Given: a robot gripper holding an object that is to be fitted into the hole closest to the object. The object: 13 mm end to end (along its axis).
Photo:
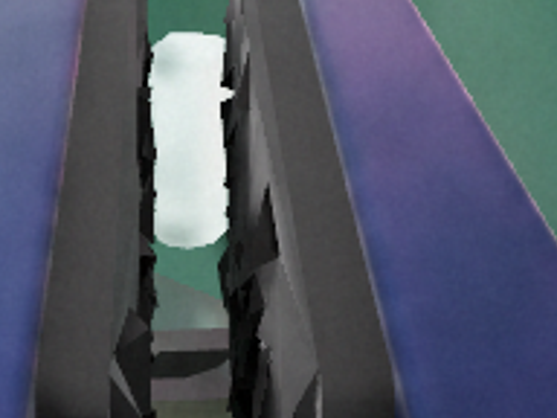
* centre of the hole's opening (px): [190, 364]
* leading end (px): [193, 242]
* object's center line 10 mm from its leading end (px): [192, 87]
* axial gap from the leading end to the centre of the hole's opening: 7.5 mm
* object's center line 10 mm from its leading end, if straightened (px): [192, 86]
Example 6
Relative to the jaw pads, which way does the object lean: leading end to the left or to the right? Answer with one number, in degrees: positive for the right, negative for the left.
0
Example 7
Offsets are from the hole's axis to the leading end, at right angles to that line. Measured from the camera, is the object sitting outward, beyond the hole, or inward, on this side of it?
Outward
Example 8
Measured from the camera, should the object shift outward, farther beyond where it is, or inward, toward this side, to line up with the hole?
Inward
